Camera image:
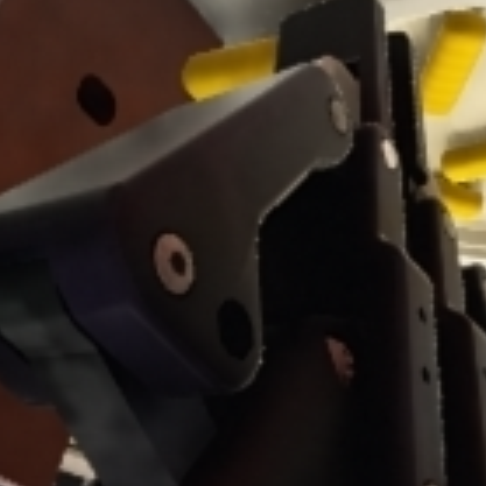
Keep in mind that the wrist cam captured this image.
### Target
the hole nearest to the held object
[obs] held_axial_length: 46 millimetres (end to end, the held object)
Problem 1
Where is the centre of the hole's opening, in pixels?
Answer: x=97, y=100
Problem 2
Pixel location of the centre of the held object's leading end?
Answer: x=193, y=83
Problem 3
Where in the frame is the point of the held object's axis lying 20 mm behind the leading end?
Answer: x=265, y=67
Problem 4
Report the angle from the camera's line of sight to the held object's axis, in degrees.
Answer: 53 degrees
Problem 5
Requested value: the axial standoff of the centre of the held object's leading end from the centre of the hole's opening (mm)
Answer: 27.1 mm
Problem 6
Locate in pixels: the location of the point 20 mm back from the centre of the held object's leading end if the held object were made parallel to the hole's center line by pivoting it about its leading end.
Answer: x=264, y=69
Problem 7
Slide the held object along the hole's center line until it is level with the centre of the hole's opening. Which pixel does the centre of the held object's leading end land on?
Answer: x=109, y=97
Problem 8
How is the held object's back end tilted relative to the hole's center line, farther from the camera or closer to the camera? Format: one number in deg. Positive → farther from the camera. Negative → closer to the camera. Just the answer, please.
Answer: 2
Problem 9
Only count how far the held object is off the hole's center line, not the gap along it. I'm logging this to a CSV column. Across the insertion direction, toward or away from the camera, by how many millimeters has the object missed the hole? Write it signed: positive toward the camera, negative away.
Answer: -4.5
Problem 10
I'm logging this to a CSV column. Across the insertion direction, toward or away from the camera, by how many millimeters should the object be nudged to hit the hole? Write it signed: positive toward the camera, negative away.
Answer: 4.5
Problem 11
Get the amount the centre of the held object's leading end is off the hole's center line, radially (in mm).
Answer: 4.5 mm
